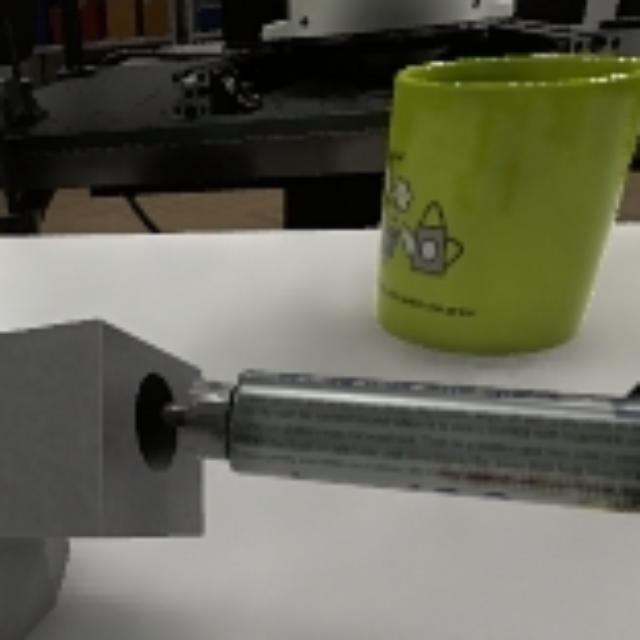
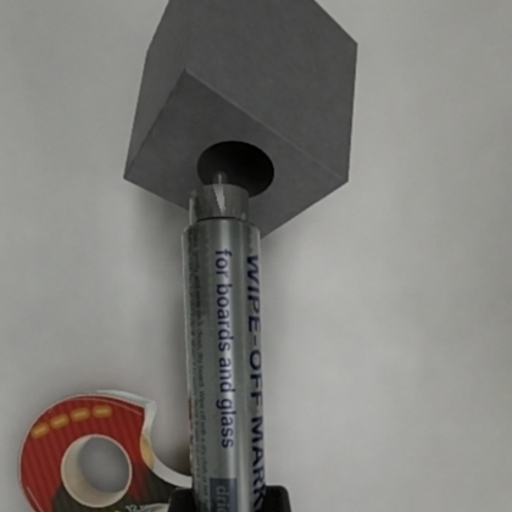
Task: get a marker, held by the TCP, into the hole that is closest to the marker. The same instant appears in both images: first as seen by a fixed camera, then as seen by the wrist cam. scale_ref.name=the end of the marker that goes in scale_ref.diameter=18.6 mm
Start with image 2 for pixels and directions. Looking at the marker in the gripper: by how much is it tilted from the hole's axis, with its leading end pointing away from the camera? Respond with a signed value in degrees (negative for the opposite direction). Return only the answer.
-13

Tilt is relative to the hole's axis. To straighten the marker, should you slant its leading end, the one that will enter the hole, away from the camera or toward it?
away

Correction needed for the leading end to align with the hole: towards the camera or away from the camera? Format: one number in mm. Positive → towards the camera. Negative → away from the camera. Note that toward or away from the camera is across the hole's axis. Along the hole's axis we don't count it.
-3.2

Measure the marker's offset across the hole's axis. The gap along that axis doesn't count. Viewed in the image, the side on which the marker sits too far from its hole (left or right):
Left

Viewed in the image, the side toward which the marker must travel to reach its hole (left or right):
Right

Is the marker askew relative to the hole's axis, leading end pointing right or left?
left
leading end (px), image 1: (161, 413)
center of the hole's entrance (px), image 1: (157, 423)
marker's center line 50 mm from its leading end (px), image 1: (452, 438)
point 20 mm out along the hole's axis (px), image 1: (259, 415)
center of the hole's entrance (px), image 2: (235, 172)
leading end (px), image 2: (218, 172)
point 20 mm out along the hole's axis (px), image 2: (225, 246)
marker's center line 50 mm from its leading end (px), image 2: (225, 382)
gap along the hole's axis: 3.1 mm
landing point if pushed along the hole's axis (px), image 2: (220, 160)
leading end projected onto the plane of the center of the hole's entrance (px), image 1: (146, 414)

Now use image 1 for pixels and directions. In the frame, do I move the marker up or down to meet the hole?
down

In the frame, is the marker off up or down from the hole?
up

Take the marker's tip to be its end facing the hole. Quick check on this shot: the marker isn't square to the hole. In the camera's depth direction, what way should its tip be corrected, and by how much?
Away from the camera, 14°
